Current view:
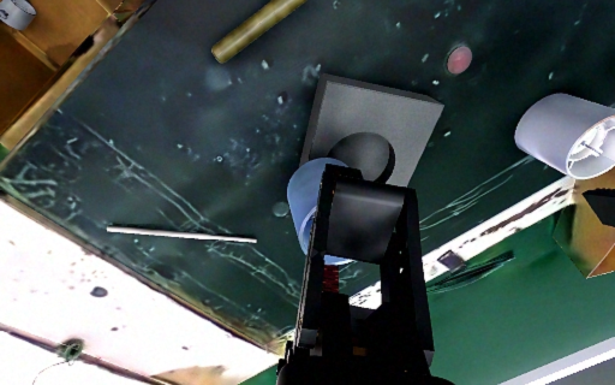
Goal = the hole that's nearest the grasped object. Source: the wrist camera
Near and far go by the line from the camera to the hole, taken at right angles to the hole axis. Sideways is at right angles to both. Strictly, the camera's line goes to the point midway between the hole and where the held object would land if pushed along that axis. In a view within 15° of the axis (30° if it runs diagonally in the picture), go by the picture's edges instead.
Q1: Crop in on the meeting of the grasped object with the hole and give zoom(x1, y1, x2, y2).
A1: zoom(230, 60, 460, 290)
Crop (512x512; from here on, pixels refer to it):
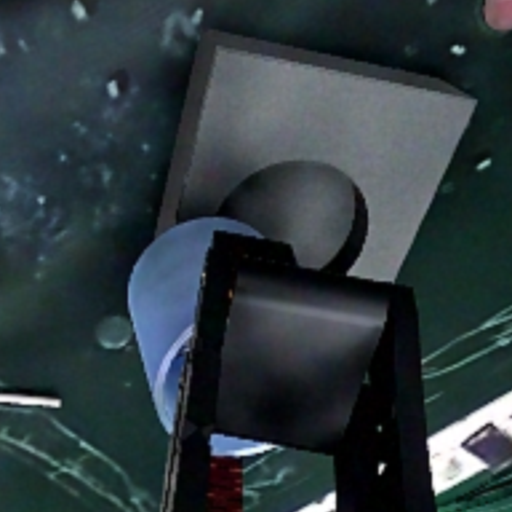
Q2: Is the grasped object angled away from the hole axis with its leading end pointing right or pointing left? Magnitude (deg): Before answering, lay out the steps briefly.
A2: Leading end at (204, 289)
10 mm back along its center line: (211, 303)
If it were straight, that would be at (209, 304)
The difference has a component of 2.8 px right
At about 2.88 px/mm, that's 2.8 / 2.88 = 1.0 mm
Its rear end leans asin(1.0 / 10) = 6° that way, so its leading end points left
Answer: Left, 6 deg
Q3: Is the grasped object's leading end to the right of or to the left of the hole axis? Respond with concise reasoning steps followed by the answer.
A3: Leading end at (204, 289), hole at (288, 237)
Gap along the axis ≈ 11.7 mm
Pushed straight in, it lands at (199, 272)
Its miss has a component of 96.0 px left
Scale that way ≈ 2.71 px/mm
Offset = 96.0 / 2.71 = 35.4 mm
Answer: Left
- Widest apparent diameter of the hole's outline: 167 px
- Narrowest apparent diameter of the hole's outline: 137 px
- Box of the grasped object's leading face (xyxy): [128, 217, 278, 353]
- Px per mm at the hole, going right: 2.8
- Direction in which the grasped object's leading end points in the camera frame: [-0.21, -0.49, 0.85]
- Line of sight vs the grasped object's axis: 33 deg
